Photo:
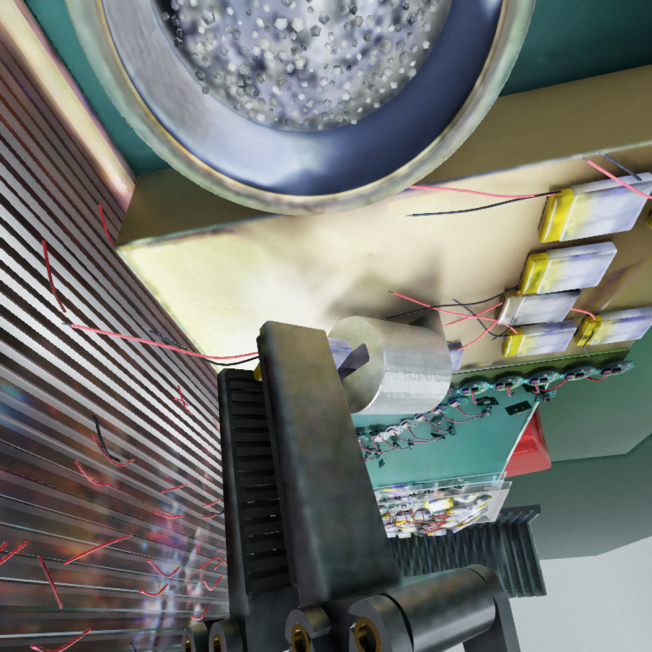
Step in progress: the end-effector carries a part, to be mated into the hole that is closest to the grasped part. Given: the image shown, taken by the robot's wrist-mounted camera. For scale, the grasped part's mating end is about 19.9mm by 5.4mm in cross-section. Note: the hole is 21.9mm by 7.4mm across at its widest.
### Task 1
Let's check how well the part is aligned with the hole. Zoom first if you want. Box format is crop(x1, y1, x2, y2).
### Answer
crop(90, 260, 420, 590)
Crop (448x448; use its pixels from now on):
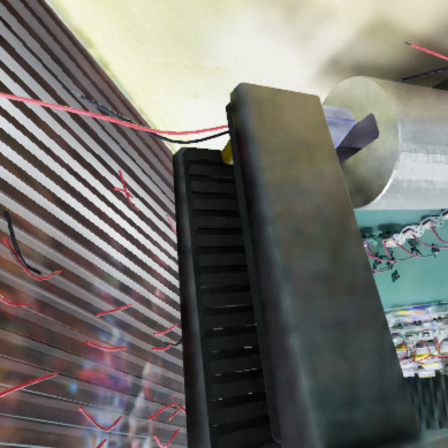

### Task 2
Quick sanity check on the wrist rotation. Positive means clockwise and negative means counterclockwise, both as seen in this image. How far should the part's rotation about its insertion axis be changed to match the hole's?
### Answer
16°

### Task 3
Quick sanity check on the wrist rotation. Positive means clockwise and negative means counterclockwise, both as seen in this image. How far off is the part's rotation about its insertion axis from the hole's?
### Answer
-16°

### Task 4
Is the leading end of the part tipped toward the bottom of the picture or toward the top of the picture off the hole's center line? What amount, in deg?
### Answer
0 degrees

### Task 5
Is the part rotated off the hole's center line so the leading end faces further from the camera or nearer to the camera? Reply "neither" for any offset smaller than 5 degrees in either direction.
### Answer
neither

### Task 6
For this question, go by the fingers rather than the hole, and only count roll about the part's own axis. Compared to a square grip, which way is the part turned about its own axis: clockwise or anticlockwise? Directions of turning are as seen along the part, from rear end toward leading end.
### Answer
anticlockwise

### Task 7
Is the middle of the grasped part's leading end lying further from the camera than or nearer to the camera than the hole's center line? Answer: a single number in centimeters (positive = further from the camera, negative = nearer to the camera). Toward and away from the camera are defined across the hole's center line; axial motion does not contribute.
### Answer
-0.3

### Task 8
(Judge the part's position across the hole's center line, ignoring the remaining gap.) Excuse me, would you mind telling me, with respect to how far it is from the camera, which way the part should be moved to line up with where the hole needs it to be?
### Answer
Farther from the camera
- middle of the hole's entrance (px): [351, 141]
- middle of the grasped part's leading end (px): [334, 140]
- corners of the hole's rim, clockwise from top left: [325, 146], [373, 111], [380, 136], [331, 170]
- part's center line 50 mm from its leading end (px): [150, 123]
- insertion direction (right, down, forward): [0.79, 0.12, 0.60]
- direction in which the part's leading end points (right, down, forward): [0.79, 0.12, 0.61]
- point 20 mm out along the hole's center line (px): [291, 136]
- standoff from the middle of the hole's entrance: 0.8 cm
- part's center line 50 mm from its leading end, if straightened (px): [150, 125]
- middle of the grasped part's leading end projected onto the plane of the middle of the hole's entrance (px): [357, 142]
